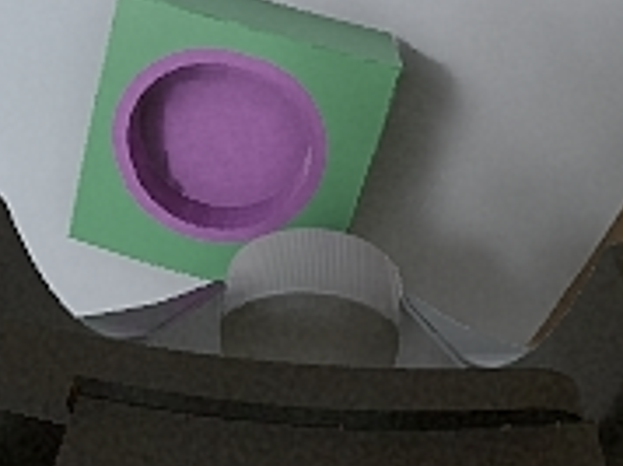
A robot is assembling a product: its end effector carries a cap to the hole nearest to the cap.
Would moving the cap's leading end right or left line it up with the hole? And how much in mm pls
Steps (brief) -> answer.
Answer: Leading end at (317, 286), hole at (217, 149)
Gap along the axis ≈ 9.2 mm
Pushed straight in, it lands at (317, 264)
Its miss has a component of 115.6 px right
Scale that way ≈ 4.58 px/mm
Offset = 115.6 / 4.58 = 25.2 mm
Answer: Left, 25.2 mm

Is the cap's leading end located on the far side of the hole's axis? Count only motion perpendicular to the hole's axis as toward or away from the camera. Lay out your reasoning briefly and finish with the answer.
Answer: Leading end at (317, 286), hole at (217, 149)
Gap along the axis ≈ 9.2 mm
Pushed straight in, it lands at (317, 264)
Its miss has a component of 99.1 px to the far side
Scale that way ≈ 3.88 px/mm
Offset = 99.1 / 3.88 = 25.5 mm
Answer: Yes

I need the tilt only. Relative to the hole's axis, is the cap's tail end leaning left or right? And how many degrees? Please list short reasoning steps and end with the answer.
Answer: Leading end at (317, 286)
10 mm back along its center line: (315, 320)
If it were straight, that would be at (317, 311)
The difference has a component of 0.1 px left
At about 4.92 px/mm, that's 0.1 / 4.92 = 0.0 mm
Its tail end leans asin(0.0 / 10) = 0° that way
Answer: 0 degrees

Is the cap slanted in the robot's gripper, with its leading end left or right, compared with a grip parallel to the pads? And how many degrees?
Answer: 0 degrees

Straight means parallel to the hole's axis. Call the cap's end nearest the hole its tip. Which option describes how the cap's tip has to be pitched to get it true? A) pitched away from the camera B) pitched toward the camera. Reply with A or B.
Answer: A

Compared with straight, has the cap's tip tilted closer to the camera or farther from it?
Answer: Closer to the camera.
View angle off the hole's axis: 25 degrees
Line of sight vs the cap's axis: 49 degrees
